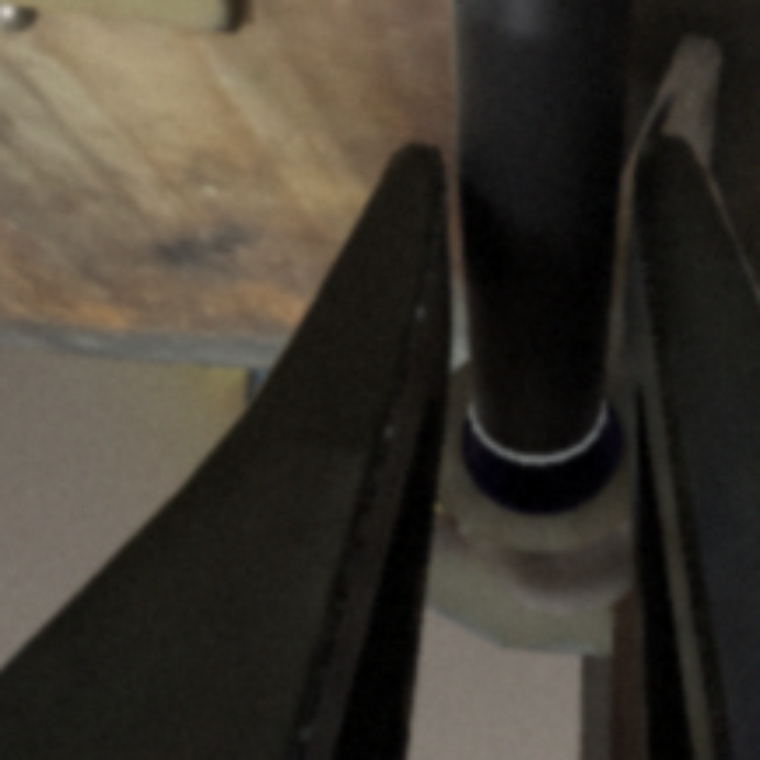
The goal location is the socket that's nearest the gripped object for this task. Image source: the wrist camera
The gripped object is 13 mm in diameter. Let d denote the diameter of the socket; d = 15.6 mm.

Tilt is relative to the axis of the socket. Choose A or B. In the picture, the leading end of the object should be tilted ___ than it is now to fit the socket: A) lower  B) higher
B
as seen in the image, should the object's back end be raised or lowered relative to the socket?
it should be lowered.
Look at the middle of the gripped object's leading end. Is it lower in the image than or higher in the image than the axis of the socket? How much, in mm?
0.6 mm lower
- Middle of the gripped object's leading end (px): [537, 420]
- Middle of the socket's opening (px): [541, 441]
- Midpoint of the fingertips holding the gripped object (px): [543, 184]
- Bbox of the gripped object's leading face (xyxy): [476, 372, 598, 470]
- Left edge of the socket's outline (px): [468, 441]
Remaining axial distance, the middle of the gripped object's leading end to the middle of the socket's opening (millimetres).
Unclear when looking along the axis: roughly 0 to 14 mm. A side view would settle it.
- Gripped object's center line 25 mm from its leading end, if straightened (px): [517, 345]
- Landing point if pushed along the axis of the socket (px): [544, 446]
